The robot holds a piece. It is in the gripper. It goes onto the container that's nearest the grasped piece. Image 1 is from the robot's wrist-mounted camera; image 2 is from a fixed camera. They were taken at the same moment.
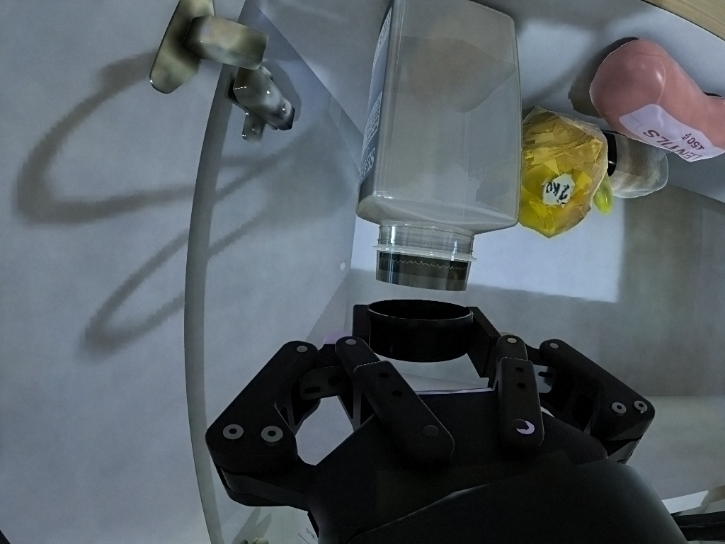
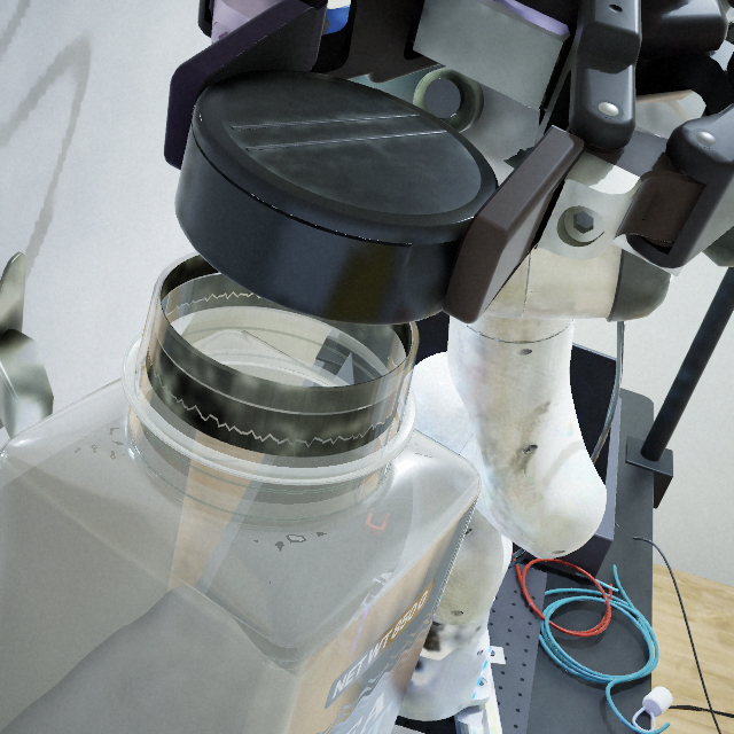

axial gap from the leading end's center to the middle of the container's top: 11.3 mm
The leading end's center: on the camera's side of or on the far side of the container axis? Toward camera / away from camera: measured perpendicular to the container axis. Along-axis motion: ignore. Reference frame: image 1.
camera's side
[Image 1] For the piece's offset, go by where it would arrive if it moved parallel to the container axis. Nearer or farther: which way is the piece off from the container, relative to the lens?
Nearer
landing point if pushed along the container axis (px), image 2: [310, 287]
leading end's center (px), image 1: [419, 308]
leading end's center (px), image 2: [323, 234]
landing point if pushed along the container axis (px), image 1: [422, 286]
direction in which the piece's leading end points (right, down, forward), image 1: [0.03, -1.00, -0.08]
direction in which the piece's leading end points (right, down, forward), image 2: [-0.29, 0.77, 0.57]
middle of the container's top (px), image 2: [288, 310]
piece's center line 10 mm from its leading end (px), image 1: [418, 327]
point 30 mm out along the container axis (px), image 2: [323, 158]
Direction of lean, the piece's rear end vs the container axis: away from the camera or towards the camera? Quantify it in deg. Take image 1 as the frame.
2° away
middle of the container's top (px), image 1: [420, 284]
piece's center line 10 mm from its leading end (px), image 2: [338, 187]
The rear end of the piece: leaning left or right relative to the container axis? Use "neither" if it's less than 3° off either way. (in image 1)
right
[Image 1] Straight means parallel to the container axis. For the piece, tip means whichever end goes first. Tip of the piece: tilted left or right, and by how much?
Left by 4°
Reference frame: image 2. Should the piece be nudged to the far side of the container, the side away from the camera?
No
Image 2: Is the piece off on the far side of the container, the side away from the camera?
Yes
